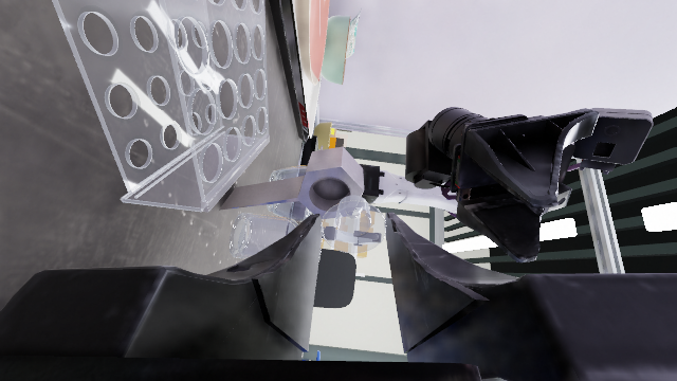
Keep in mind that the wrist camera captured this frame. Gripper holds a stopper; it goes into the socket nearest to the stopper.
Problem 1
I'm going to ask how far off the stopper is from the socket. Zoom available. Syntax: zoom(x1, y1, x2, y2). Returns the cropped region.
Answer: zoom(270, 100, 420, 250)
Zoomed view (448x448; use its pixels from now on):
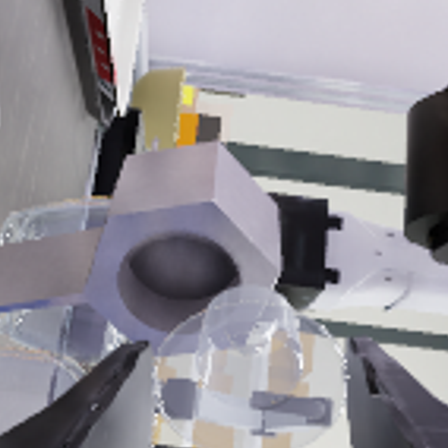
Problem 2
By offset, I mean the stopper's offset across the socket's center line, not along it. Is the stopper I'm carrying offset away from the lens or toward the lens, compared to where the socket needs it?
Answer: It's offset away from the lens.
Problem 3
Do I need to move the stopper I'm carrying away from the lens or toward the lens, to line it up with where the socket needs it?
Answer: I need to move it toward the lens.
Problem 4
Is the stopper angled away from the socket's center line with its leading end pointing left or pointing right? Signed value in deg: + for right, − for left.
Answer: -0.6
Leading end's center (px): (249, 322)
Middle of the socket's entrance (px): (179, 285)
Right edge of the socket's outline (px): (241, 289)
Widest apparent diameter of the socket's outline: 124 px
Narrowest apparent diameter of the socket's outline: 102 px
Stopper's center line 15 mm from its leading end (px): (249, 367)
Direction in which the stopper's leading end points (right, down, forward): [0.04, -0.55, 0.83]
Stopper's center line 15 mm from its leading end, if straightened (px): (249, 366)
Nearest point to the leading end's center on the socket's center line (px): (177, 298)
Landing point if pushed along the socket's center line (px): (249, 308)
